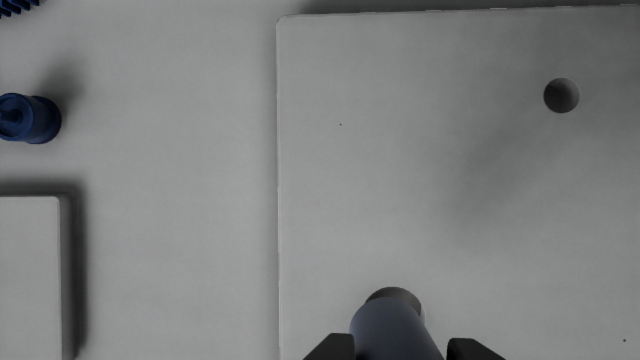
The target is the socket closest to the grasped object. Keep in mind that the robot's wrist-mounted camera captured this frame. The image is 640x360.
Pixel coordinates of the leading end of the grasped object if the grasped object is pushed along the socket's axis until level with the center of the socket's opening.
(383, 300)
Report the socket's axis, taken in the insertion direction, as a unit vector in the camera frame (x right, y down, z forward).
[0.09, -0.02, 1.00]
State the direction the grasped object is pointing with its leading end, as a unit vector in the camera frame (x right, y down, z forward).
[0.02, 0.00, 1.00]
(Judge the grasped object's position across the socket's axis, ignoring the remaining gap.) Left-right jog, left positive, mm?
-2.5 mm
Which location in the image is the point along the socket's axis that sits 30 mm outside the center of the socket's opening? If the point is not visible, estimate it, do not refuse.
(397, 350)
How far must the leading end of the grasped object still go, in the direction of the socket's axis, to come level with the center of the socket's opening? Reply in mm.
Unclear from nearly end-on: roughly 25 to 43 mm. A side view would help.
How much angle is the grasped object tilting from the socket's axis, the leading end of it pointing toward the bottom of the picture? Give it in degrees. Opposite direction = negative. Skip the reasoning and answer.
1
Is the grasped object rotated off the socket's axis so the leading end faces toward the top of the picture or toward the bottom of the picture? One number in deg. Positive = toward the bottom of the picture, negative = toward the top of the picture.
1
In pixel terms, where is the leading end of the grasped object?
(386, 333)
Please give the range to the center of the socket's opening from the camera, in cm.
17.3 cm
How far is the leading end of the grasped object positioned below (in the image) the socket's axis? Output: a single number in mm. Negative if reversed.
-4.8
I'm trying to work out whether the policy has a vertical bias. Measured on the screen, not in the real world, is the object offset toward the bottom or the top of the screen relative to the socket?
Top
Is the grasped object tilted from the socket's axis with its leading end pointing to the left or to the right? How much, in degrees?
4° left
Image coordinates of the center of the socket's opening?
(393, 318)
